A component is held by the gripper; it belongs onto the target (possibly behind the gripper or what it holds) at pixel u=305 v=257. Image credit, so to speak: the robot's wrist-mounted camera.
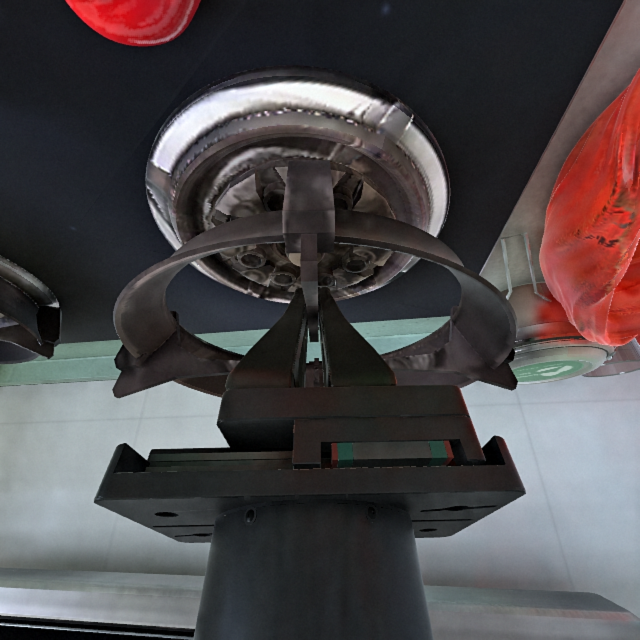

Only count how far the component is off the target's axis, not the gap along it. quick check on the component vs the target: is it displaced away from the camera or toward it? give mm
away from the camera, 2.5 mm
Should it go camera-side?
Yes.
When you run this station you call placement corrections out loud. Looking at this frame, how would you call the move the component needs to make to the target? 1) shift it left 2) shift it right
1
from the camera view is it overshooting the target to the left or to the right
to the right
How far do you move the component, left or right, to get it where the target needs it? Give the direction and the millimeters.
7.7 mm left
